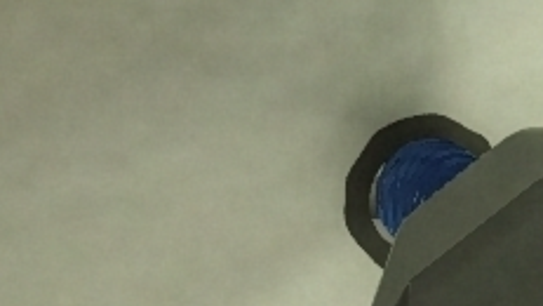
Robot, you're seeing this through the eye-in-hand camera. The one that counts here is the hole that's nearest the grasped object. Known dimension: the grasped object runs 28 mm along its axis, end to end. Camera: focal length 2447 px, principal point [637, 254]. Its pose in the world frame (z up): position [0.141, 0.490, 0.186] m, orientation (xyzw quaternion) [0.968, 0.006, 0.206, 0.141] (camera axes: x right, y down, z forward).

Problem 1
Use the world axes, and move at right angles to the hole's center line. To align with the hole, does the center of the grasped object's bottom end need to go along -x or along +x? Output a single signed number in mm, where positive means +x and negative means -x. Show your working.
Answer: Move right ≈ 1.7 mm, along [1.00, 0.08, 0.00]
Move down in the image ≈ 2.1 mm, along [0.08, -1.00, 0.00]
x: 1.7 × 1.0 + 2.1 × 0.08 = 1.9 mm
Answer: 1.9
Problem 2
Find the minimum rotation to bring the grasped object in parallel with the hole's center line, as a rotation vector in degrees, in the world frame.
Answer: [1, 1, 0]
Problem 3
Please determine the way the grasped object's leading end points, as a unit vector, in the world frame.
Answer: [0.01, -0.01, -1.00]
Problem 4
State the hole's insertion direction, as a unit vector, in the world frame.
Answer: [0.00, 0.00, -1.00]
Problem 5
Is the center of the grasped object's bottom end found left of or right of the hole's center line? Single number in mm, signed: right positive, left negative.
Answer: -1.7
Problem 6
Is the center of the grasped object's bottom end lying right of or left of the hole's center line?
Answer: Left
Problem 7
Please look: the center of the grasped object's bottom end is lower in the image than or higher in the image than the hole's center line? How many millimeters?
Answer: Higher, 2.1 mm
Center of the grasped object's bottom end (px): [425, 190]
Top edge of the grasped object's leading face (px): [424, 134]
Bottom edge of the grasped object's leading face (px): [427, 245]
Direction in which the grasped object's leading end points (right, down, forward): [-0.39, -0.27, 0.88]
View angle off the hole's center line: 24°
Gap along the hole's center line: 5.2 mm
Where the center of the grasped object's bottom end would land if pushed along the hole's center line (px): [403, 172]
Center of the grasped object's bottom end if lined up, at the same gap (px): [447, 215]
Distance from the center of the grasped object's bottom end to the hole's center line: 2.7 mm
